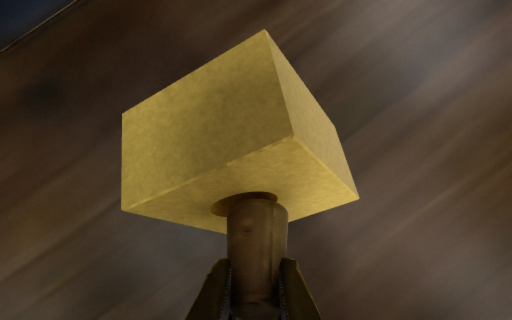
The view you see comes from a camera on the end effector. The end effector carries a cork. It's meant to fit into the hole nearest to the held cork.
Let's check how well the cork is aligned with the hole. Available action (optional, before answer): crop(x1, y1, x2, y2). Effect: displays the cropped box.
crop(190, 140, 370, 320)
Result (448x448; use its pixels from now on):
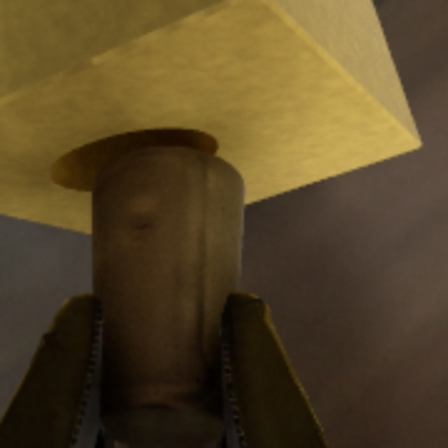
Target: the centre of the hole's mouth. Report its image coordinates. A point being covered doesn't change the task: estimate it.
(134, 162)
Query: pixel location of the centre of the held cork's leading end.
(168, 188)
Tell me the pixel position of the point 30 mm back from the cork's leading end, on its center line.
(163, 421)
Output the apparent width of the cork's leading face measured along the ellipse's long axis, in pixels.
153 px
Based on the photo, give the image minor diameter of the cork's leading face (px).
82 px
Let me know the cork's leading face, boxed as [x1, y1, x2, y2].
[91, 144, 244, 226]
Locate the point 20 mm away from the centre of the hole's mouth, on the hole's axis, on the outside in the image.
(160, 310)
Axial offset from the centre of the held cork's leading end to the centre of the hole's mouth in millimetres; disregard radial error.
4.4 mm
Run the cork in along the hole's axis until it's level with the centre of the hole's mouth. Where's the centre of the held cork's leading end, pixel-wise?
(162, 157)
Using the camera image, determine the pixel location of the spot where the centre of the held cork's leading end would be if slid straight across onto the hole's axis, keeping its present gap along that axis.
(140, 193)
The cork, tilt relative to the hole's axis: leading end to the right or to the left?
Right
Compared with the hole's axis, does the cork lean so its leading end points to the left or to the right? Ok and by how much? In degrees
Right, 10.7°
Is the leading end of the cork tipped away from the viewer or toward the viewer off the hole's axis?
Away
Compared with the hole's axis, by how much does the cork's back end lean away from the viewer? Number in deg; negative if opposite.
-15.5
